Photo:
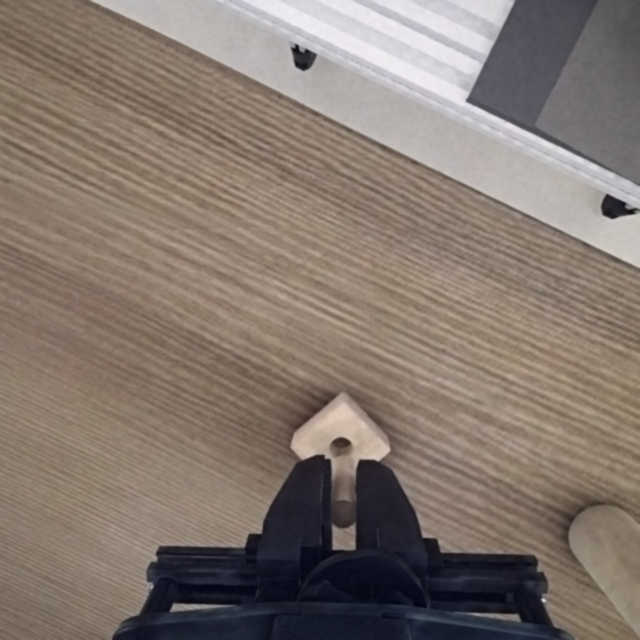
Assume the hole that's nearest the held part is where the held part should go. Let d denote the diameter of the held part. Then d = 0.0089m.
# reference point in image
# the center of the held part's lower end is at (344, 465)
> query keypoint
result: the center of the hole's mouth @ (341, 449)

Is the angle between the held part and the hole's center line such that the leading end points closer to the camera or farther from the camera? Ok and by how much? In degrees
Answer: 5 degrees farther
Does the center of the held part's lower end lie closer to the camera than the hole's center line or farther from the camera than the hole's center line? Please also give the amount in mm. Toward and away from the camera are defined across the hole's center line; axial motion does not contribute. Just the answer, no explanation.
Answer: 3.1 mm farther
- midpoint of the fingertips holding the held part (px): (344, 485)
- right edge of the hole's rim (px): (353, 449)
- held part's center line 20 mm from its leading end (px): (344, 483)
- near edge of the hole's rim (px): (341, 437)
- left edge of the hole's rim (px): (329, 449)
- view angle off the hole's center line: 21 degrees
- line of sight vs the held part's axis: 18 degrees
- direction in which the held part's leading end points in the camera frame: [0.06, -0.03, 1.00]
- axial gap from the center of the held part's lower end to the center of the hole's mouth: 9.1 mm
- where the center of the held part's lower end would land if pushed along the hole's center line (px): (344, 456)
